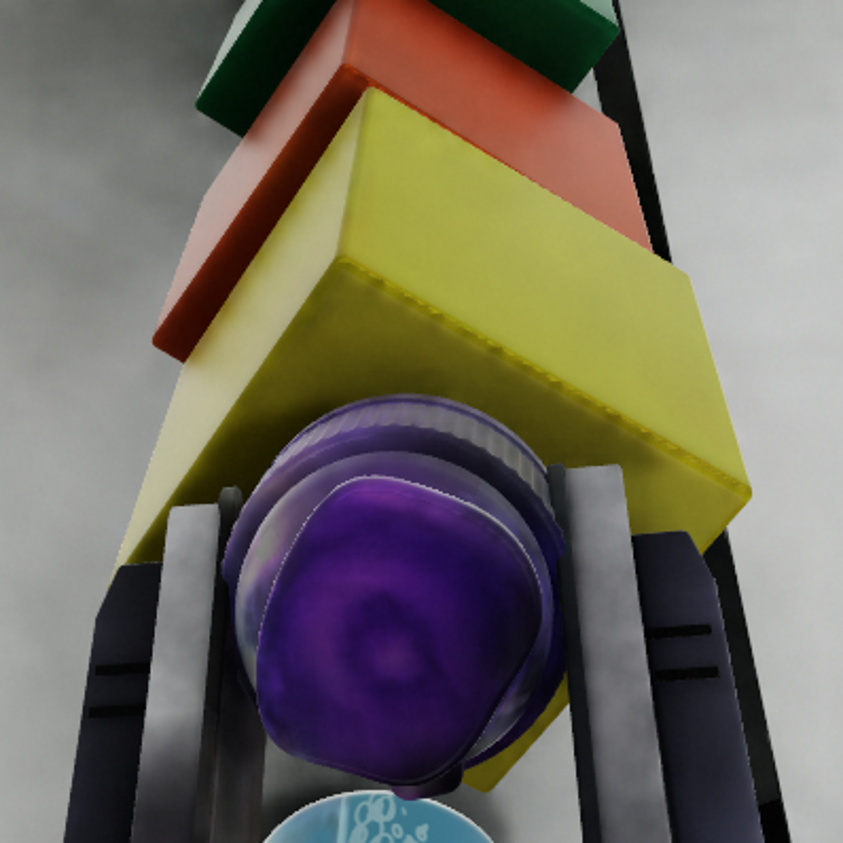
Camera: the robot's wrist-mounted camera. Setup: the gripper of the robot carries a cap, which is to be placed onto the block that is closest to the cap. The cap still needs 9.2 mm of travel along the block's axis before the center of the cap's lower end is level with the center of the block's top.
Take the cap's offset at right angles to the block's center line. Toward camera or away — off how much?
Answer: 6.2 mm toward the camera.
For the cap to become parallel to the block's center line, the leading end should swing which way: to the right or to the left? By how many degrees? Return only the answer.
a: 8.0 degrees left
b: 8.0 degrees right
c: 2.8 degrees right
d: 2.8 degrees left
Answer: d
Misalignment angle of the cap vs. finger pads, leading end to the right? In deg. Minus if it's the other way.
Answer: -0.1
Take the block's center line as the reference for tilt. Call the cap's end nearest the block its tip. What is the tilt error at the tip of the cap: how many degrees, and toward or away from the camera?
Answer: 22.8° away from the camera
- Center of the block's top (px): (419, 549)
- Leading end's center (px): (408, 556)
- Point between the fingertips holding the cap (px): (404, 528)
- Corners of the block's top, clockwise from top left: (337, 252), (760, 497), (488, 803), (99, 598)
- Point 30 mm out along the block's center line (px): (407, 766)
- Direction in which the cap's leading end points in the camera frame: [0.10, 0.00, 1.00]
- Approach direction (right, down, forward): [0.07, -0.39, 0.92]
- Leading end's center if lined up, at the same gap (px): (415, 607)
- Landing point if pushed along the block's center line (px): (412, 499)
